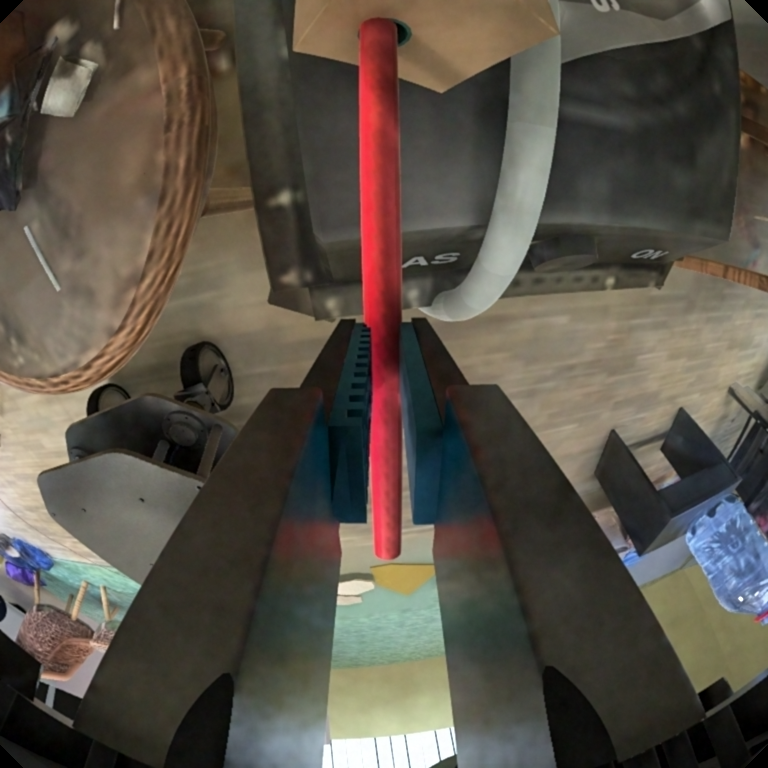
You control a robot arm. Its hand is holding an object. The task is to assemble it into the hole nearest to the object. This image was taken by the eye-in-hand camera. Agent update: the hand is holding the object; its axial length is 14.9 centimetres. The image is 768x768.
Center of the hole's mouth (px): [384, 34]
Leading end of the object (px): [378, 28]
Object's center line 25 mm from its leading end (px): [379, 96]
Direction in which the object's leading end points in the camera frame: [-0.02, -0.97, -0.24]
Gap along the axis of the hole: 0.5 mm
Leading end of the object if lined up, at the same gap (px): [384, 35]
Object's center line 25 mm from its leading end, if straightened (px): [383, 94]
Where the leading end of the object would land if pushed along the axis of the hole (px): [378, 27]
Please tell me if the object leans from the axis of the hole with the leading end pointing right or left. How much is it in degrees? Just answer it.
2° right
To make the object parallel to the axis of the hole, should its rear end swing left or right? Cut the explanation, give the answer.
Right
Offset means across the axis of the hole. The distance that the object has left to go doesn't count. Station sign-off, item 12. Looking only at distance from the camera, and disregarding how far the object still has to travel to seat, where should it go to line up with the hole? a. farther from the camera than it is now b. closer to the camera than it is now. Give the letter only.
a
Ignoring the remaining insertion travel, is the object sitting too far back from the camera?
No.
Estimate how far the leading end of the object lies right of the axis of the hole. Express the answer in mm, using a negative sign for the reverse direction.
-1.6
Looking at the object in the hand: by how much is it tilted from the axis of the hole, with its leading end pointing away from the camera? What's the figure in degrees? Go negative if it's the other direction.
-1
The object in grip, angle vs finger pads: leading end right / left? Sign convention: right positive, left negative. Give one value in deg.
0
